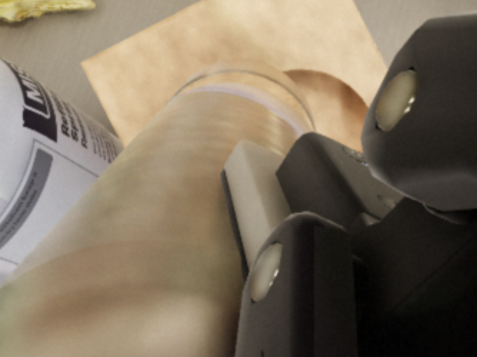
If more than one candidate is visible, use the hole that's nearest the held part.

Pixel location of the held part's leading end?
[240, 131]
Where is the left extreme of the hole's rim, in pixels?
[226, 142]
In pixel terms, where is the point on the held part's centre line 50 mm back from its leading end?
[231, 165]
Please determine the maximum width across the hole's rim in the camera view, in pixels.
152 px
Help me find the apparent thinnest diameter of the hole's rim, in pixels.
147 px
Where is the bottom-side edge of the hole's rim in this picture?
[300, 217]
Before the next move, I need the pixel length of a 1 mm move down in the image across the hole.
2.6
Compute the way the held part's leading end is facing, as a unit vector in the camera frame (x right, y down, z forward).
[0.04, -0.14, 0.99]
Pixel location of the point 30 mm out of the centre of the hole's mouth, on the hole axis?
[297, 162]
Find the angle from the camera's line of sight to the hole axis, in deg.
12 degrees
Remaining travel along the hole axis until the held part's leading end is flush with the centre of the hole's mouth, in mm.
Unclear when looking along the axis: probably 0 to 22 mm. A side view would settle it.
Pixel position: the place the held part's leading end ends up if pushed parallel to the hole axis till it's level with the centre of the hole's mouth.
[243, 126]
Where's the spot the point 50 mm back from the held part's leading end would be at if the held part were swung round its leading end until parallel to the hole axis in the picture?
[218, 163]
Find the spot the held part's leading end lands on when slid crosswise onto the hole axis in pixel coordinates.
[300, 150]
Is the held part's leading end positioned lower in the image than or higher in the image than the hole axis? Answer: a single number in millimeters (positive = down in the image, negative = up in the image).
-6
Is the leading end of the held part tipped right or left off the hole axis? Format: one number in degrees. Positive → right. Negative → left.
-5
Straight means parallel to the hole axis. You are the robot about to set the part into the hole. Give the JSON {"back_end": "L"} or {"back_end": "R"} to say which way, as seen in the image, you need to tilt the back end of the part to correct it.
{"back_end": "L"}
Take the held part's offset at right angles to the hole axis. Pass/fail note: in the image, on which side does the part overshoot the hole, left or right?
Left
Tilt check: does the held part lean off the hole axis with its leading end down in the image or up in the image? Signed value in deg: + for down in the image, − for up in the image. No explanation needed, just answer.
-1
